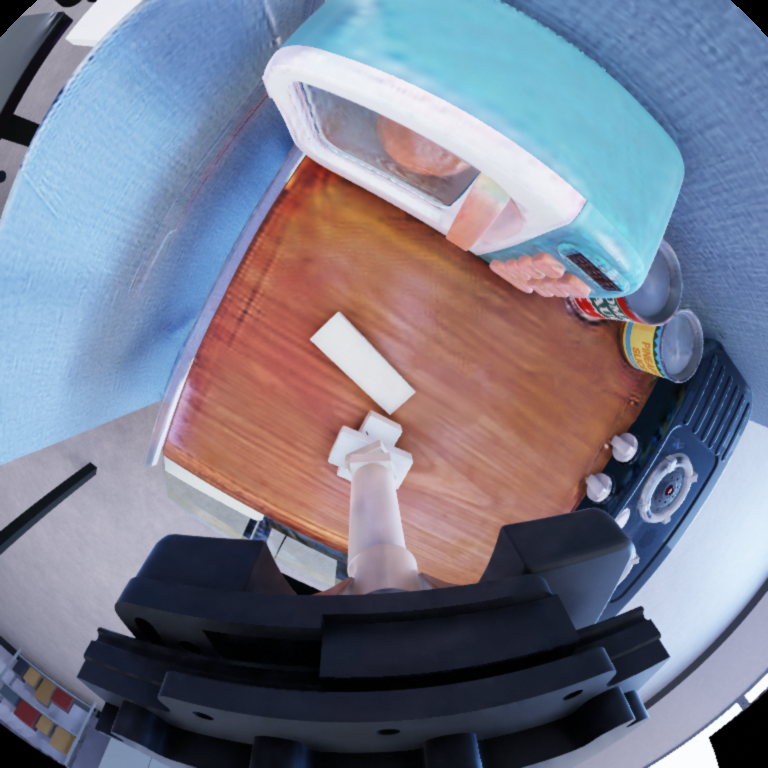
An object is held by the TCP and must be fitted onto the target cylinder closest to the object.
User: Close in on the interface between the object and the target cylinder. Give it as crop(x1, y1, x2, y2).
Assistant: crop(320, 510, 440, 630)
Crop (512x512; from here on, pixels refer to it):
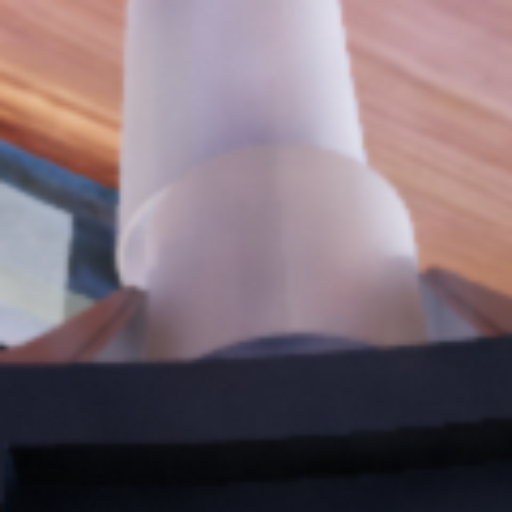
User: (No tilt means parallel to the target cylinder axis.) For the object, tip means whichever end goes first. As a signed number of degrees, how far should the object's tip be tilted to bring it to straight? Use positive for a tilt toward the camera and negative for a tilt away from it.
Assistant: +3.7°
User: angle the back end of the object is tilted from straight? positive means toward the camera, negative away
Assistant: +3.7°
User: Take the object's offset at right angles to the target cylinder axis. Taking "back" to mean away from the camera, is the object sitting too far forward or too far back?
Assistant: too far forward
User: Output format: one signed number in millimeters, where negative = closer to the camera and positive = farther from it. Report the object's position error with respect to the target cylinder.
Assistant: -5.7
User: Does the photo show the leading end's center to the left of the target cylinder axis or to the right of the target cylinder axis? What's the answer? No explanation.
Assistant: Right
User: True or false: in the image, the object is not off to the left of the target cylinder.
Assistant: True
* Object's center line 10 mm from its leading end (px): (282, 299)
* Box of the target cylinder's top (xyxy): [118, 171, 380, 351]
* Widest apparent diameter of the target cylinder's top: 262 px
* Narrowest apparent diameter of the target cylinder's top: 180 px
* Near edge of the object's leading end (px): (274, 139)
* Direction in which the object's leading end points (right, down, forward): [-0.03, -0.18, 0.98]
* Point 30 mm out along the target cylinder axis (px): (257, 465)
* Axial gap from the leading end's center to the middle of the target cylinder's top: 0.19 cm
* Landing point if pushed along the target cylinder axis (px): (278, 230)
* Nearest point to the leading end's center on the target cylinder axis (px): (249, 278)
